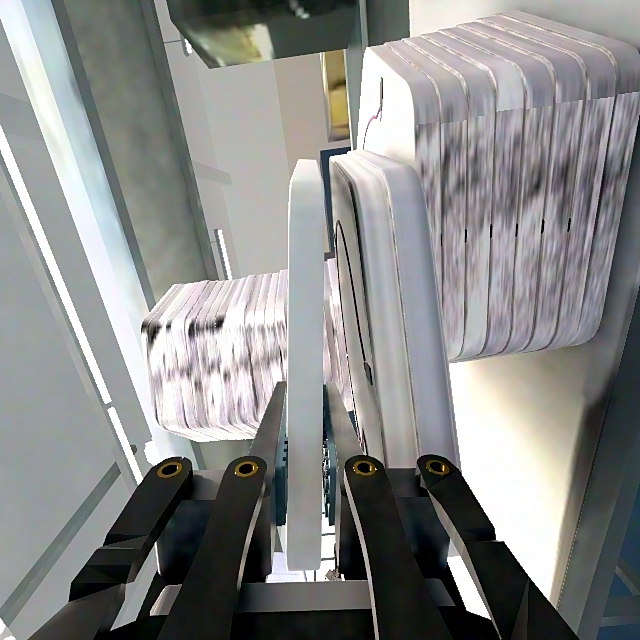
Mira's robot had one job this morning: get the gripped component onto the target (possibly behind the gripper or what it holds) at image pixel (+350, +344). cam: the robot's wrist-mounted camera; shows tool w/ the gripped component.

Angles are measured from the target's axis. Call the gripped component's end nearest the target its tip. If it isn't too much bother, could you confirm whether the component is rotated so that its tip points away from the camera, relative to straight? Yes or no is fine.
Yes

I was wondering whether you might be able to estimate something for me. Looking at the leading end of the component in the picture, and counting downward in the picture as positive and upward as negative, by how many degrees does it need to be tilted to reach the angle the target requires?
-7°
